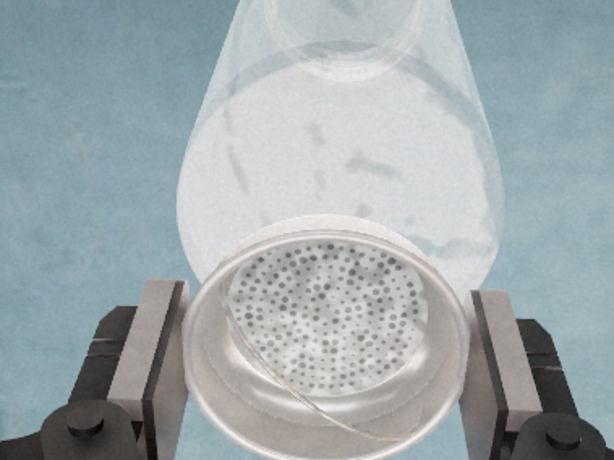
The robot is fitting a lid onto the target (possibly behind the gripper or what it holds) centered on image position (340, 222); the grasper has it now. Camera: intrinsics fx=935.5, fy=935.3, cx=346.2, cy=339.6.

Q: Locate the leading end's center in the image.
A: (326, 314)
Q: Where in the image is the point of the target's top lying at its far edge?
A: (335, 356)
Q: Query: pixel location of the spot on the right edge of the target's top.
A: (505, 228)
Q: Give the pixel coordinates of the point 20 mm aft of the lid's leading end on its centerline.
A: (325, 377)
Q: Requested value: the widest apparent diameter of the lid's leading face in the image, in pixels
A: 223
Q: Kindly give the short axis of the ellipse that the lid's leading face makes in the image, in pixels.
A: 187
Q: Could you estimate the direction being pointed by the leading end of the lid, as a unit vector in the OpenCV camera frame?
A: [-0.01, -0.57, 0.82]
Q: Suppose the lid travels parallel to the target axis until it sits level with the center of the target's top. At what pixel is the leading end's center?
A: (329, 261)
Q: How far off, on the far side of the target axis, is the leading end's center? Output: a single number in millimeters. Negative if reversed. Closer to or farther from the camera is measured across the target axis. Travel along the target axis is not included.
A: +9
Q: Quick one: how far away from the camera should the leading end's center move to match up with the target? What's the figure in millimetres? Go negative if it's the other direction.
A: -9
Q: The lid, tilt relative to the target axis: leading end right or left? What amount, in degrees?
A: 1 degree left
